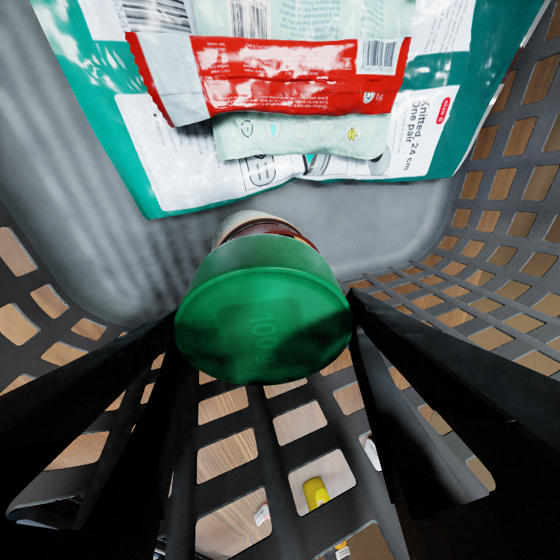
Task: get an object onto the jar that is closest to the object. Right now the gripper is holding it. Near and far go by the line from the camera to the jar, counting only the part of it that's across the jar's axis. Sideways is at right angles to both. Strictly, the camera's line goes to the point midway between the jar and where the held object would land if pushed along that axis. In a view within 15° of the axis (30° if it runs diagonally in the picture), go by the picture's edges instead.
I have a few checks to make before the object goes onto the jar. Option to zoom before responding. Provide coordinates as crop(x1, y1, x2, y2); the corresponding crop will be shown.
crop(140, 160, 380, 400)
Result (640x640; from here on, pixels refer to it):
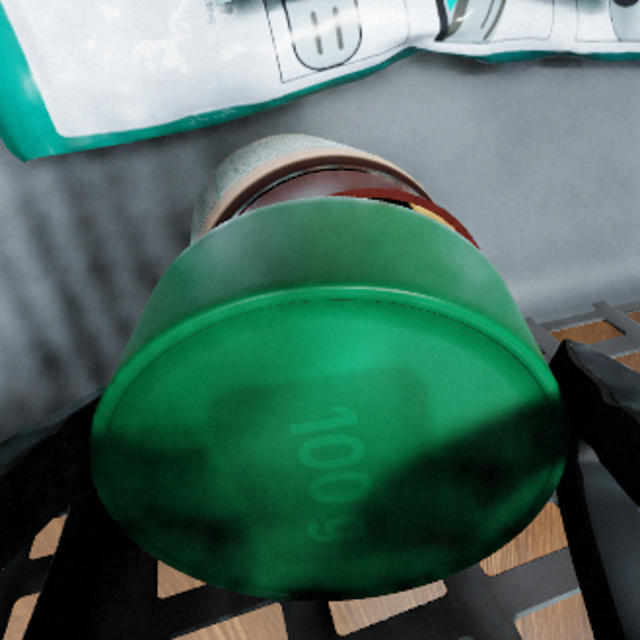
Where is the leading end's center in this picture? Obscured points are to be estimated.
(336, 374)
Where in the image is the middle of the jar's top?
(364, 334)
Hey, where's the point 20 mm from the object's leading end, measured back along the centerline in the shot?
(338, 462)
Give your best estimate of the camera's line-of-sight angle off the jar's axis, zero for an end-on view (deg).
32°
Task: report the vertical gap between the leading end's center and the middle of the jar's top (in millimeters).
12 mm
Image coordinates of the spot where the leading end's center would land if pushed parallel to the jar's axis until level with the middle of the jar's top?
(320, 344)
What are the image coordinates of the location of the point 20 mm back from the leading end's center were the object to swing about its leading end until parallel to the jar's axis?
(371, 441)
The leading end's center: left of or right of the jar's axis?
left
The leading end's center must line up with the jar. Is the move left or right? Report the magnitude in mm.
right, 9 mm
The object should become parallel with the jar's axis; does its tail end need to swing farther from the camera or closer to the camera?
closer
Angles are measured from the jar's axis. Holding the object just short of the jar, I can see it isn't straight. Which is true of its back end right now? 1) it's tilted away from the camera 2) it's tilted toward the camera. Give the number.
1
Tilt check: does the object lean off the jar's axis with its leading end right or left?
right
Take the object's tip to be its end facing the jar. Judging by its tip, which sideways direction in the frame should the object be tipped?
Left
